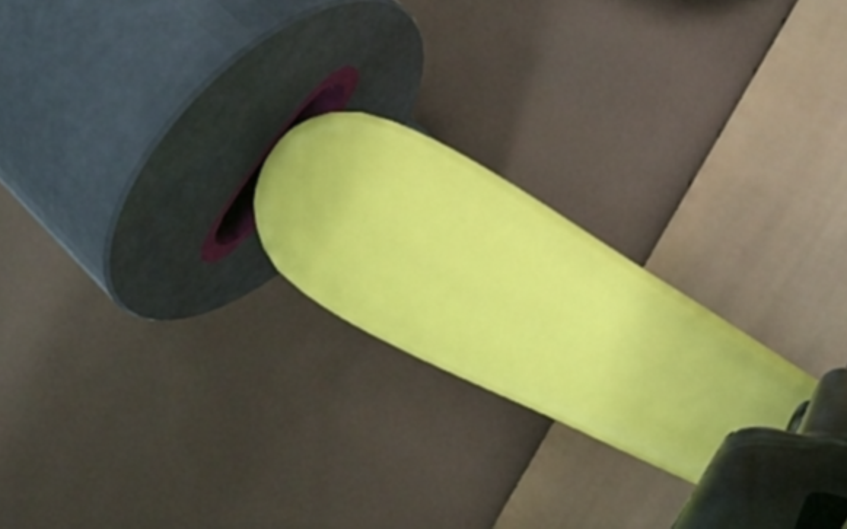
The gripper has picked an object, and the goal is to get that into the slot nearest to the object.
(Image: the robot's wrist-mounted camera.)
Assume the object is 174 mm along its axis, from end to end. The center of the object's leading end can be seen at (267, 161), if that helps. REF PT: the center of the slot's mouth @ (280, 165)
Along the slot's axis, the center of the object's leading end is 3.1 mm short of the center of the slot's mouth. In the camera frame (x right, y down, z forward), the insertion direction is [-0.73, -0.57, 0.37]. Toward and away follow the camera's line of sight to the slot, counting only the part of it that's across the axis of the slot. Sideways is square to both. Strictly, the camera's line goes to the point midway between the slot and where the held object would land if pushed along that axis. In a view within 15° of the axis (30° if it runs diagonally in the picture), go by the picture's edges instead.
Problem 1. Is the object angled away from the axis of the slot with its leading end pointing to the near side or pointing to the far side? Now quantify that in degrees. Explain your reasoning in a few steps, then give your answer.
If it were straight, the object would be seen about 62° from end-on
It's seen about 65° from end-on
Its back end leans 65 - 62 = 3° to the far side, so its leading end points to the near side
Answer: near side, 3°
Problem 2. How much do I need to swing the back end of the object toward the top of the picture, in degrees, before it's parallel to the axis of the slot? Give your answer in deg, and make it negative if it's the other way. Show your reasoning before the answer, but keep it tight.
Leading end at (267, 161)
50 mm back along its center line: (630, 364)
If it were straight, that would be at (571, 443)
The difference has a component of 98.7 px toward the top of the picture
At about 9.35 px/mm, that's 98.7 / 9.35 = 10.6 mm
Its back end leans asin(10.6 / 50) = 12° that way, so its leading end points toward the bottom of the picture
Answer: -12
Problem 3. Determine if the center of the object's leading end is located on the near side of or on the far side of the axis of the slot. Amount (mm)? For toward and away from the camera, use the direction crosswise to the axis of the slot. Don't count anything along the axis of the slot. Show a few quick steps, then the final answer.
Leading end at (267, 161), slot at (280, 165)
Gap along the axis ≈ 3.1 mm
Pushed straight in, it lands at (250, 146)
Its miss has a component of 34.1 px to the near side
Scale that way ≈ 3.85 px/mm
Offset = 34.1 / 3.85 = 8.9 mm
Answer: near side, 8.9 mm
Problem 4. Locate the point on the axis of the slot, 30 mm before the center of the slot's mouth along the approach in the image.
(444, 316)
